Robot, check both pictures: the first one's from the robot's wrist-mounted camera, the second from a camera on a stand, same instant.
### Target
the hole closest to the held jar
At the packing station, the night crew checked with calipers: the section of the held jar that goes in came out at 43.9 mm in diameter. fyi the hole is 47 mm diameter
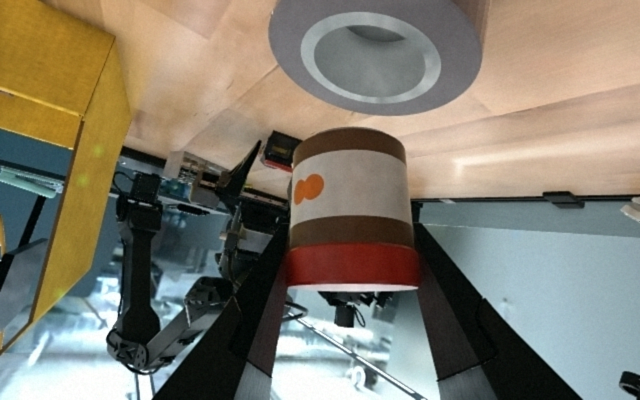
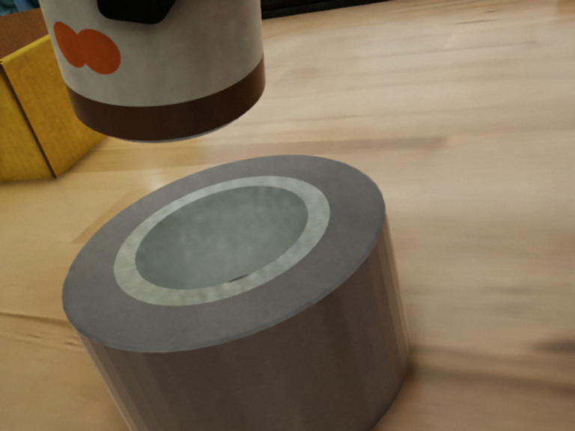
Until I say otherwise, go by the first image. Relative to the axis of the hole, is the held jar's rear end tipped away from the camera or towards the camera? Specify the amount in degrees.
towards, 9°

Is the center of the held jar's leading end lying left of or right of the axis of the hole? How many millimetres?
0 mm

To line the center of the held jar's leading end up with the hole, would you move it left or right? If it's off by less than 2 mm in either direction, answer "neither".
neither

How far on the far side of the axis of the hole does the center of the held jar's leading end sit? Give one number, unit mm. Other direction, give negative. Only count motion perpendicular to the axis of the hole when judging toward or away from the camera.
0

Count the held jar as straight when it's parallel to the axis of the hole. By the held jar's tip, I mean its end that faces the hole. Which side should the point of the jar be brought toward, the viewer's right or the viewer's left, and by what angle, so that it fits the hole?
The viewer's right, 13°

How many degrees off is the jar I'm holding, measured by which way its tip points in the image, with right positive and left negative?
-13°
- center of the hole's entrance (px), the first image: [367, 67]
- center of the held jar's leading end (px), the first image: [348, 154]
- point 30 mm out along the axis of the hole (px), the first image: [352, 132]
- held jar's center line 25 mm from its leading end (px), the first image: [349, 213]
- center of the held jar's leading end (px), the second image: [171, 93]
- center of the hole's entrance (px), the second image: [221, 232]
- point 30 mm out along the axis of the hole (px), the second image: [184, 129]
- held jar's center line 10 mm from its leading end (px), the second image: [163, 53]
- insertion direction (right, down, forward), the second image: [0.24, 0.83, 0.50]
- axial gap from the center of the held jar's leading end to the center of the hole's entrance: 39 mm
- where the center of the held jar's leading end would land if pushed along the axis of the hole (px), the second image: [221, 232]
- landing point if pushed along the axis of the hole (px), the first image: [368, 67]
